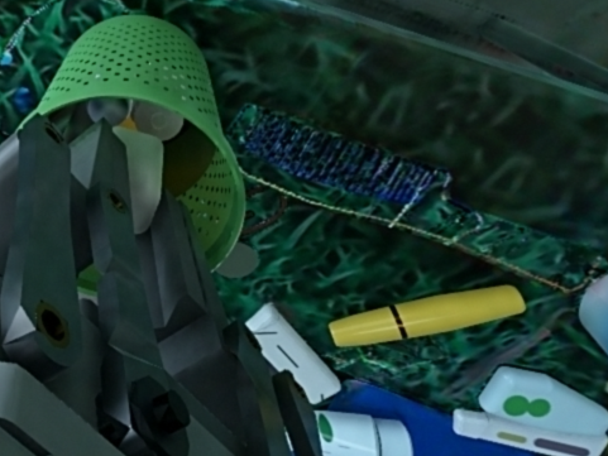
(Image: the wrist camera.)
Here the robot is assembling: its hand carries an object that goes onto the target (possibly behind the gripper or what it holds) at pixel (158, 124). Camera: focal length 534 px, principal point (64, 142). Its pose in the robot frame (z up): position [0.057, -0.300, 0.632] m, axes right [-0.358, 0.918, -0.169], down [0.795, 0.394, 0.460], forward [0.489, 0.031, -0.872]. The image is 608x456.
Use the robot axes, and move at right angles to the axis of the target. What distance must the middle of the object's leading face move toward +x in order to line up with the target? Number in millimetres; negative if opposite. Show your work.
Move to the right ≈ 10.0 mm, along [-0.36, 0.93, 0.00]
Move further from the camera ≈ 0.7 mm, along [0.93, 0.36, 0.00]
x: 10.0 × -0.36 + 0.7 × 0.93 = -2.9 mm
Answer: -2.9
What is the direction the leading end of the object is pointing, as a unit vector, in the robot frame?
[-0.02, 0.01, -1.00]
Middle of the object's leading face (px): (130, 154)
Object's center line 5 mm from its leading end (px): (129, 160)
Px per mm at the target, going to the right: 2.5
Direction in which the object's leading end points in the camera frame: [0.19, -0.47, 0.86]
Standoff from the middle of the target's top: 28.4 mm
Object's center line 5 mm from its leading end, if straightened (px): (129, 160)
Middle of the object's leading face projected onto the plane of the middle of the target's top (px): (134, 121)
